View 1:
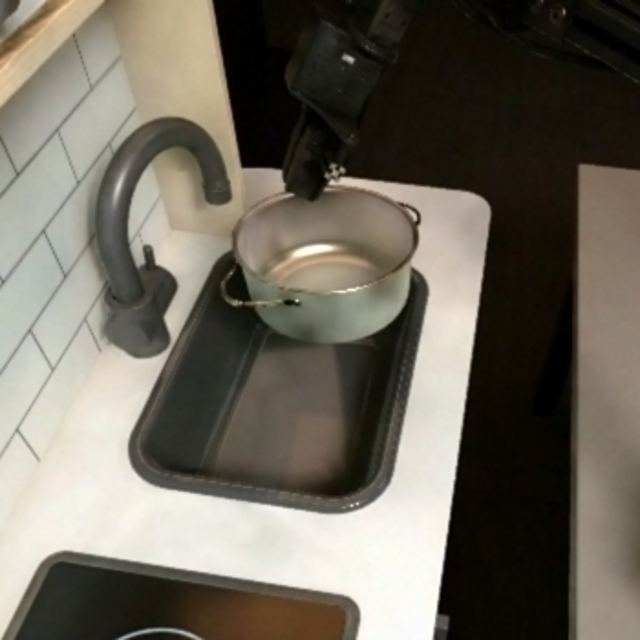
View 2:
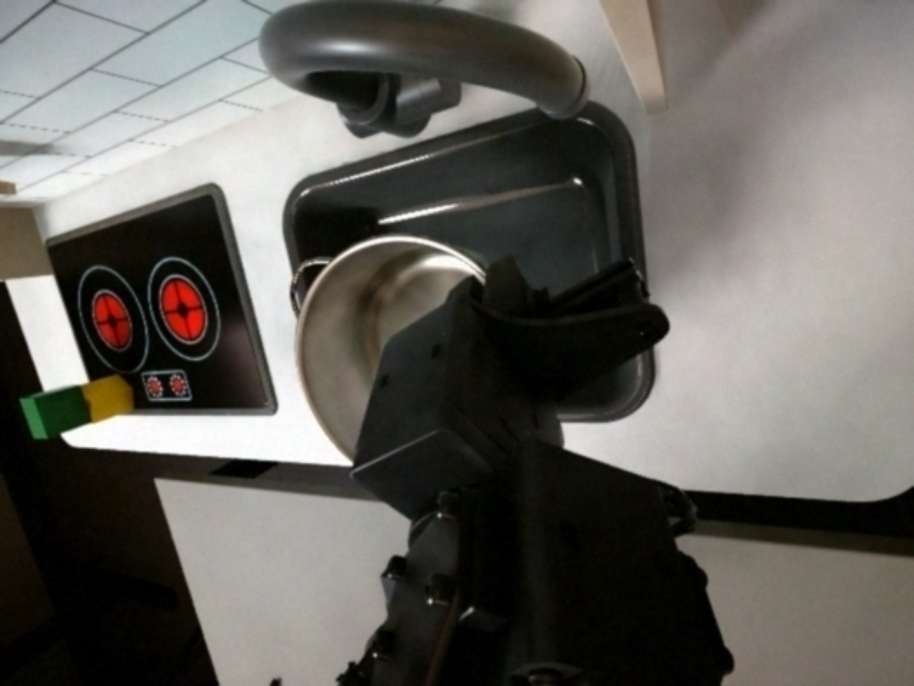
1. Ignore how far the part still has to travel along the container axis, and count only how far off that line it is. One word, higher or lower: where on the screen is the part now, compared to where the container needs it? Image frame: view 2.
lower
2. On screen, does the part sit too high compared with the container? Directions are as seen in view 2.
No
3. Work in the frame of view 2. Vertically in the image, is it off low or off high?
Low
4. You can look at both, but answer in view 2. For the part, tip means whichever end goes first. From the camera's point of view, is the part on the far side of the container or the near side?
The near side
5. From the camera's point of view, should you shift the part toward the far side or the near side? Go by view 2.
The far side
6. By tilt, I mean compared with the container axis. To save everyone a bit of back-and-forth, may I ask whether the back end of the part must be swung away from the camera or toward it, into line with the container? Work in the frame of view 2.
Away
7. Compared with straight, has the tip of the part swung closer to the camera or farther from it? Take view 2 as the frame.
farther
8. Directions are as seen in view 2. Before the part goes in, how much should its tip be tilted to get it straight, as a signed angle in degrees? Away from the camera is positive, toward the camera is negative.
-4.3°
